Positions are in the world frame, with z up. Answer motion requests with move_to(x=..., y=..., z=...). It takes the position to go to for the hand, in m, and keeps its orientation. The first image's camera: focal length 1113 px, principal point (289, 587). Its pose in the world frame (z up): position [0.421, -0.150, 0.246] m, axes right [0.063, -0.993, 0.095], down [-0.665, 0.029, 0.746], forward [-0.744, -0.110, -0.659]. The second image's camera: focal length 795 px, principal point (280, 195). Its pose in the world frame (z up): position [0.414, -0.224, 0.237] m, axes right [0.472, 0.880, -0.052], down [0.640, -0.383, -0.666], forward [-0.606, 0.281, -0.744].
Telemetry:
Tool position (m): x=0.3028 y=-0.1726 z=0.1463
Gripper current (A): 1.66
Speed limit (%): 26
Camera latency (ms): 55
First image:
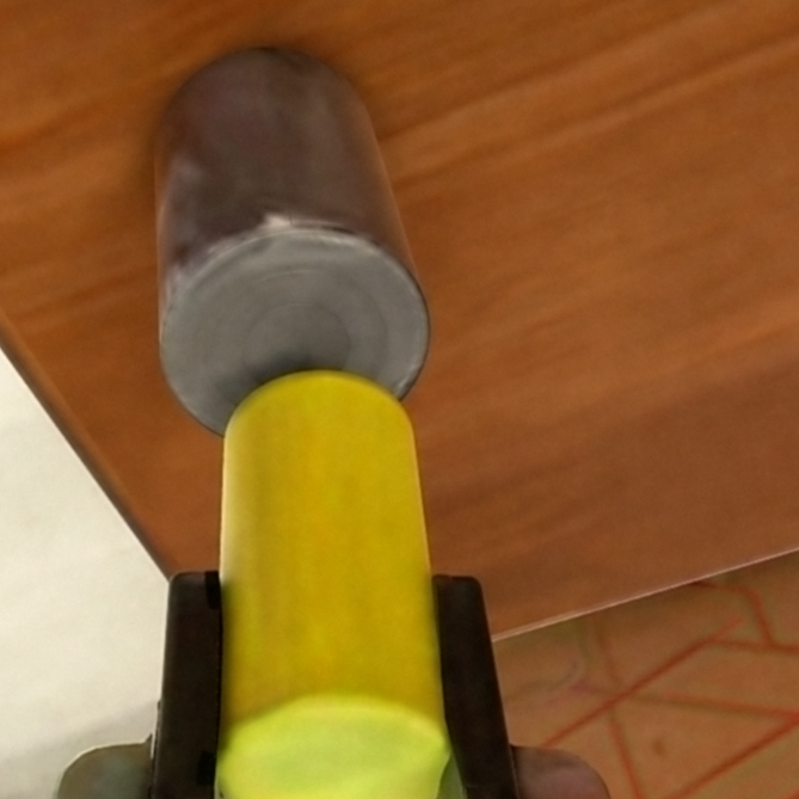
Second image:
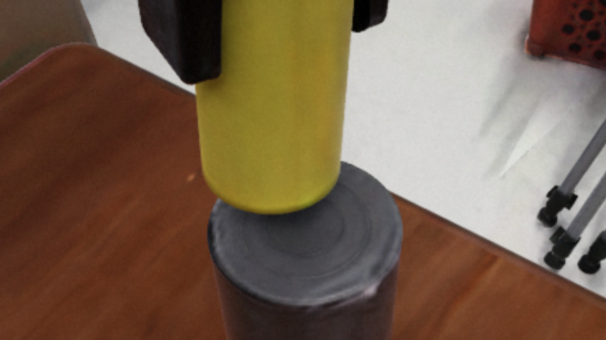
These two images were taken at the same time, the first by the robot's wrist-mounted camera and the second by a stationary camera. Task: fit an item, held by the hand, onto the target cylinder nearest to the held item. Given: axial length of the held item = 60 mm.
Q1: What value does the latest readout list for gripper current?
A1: 1.66 A
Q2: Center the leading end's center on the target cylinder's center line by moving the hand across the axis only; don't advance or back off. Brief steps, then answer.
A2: Now at x=0.3028 y=-0.1726 z=0.1463
Move by x=0.0086 y=0.0029 z=0.0000
x: 0.3028 + 0.0086 = 0.3114
y: -0.1726 + 0.0029 = -0.1697
z: 0.1463 + 0.0000 = 0.1463
Answer: move_to(x=0.3114, y=-0.1697, z=0.1463)
